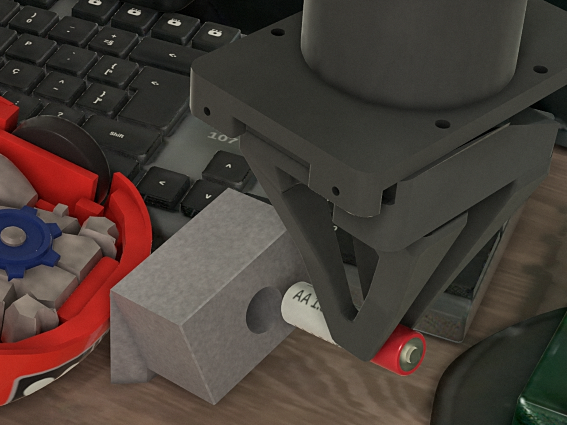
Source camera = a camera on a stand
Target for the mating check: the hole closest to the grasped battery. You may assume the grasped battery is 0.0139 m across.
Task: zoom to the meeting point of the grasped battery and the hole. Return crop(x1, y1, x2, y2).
crop(180, 160, 410, 390)
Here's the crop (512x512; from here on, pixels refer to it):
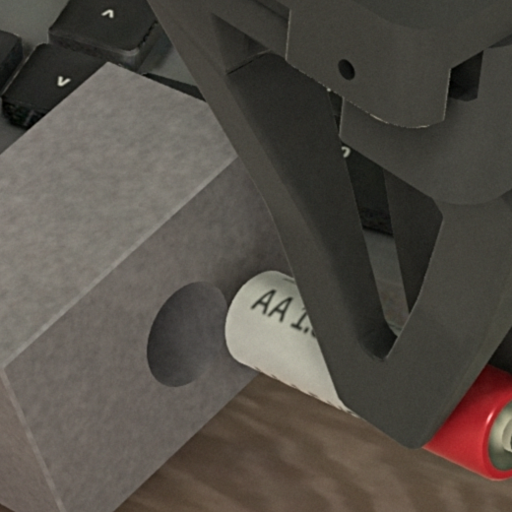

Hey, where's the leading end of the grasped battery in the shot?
(257, 315)

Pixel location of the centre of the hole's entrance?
(187, 334)

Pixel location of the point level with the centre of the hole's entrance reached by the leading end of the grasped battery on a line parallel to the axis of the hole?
(216, 296)

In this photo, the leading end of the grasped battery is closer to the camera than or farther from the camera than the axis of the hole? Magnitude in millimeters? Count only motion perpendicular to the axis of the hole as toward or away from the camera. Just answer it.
2.2 mm farther

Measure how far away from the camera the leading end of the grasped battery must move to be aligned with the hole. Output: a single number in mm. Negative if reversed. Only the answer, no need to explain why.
-2.2

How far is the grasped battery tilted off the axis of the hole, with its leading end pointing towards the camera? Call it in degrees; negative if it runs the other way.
0

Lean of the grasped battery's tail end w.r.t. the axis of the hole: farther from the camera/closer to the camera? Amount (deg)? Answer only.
0 degrees

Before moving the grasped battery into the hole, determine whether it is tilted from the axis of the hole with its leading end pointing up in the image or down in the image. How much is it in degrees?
1 degree down
